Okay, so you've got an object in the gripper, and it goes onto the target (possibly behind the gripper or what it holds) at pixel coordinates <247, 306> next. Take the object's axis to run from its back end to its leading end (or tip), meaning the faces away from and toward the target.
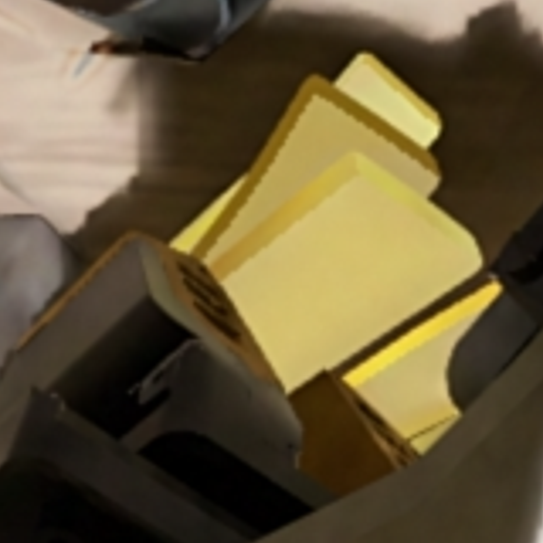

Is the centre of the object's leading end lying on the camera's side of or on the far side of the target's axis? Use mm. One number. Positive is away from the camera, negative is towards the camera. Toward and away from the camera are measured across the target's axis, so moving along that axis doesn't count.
3
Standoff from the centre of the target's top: 1 mm
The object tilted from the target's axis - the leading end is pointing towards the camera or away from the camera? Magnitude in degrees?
1° towards
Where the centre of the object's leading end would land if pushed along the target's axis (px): [247, 316]
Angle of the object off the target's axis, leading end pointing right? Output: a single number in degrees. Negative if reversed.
0
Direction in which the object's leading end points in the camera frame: [0.11, -0.67, 0.74]
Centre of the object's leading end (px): [246, 319]
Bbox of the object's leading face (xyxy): [60, 133, 471, 458]
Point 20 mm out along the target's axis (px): [236, 367]
